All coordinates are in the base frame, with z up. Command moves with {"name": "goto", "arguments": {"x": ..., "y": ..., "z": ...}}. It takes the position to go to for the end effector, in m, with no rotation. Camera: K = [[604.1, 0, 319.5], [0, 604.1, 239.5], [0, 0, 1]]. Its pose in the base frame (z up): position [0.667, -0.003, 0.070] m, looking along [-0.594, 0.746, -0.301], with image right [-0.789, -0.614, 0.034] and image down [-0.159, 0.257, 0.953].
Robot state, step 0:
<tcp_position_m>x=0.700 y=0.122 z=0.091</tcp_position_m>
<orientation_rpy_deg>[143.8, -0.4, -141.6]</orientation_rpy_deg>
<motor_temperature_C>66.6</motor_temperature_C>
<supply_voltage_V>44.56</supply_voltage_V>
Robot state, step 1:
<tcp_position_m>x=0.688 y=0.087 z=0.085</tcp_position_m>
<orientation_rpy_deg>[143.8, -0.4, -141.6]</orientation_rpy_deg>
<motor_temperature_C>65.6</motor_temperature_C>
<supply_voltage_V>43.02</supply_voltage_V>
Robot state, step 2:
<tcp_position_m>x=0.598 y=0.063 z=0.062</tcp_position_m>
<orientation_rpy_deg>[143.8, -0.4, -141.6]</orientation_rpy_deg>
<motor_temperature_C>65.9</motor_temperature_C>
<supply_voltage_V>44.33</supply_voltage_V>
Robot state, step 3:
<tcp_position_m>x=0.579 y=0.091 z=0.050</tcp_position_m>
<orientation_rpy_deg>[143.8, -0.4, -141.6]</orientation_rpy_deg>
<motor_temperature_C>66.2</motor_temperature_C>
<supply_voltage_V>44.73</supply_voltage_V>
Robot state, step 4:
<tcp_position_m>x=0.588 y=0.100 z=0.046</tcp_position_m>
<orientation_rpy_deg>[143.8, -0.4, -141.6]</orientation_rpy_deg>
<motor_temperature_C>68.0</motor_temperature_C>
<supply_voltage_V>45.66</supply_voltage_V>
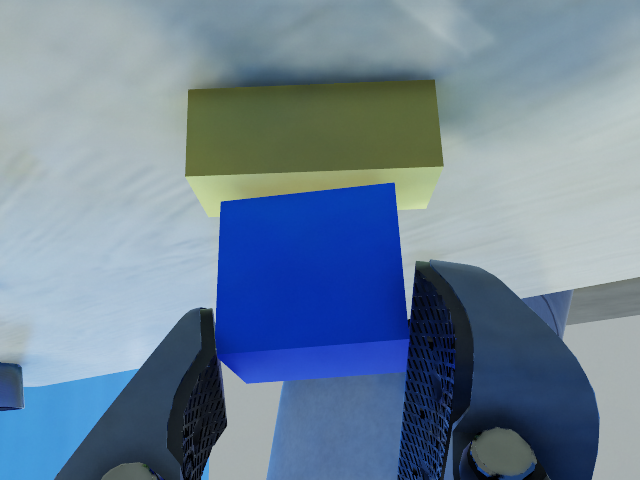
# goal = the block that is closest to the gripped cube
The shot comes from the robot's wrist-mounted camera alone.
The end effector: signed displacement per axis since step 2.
x=-0.010 y=0.037 z=-0.016
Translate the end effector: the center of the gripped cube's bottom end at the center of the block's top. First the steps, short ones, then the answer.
Now at x=0.588 y=0.100 z=0.046
Move by x=0.001 y=-0.002 z=-0.005
x: 0.588 + 0.001 = 0.589
y: 0.100 - 0.002 = 0.098
z: 0.046 - 0.005 = 0.041
Final answer: {"name": "goto", "arguments": {"x": 0.589, "y": 0.098, "z": 0.041}}
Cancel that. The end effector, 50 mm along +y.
{"name": "goto", "arguments": {"x": 0.588, "y": 0.150, "z": 0.046}}
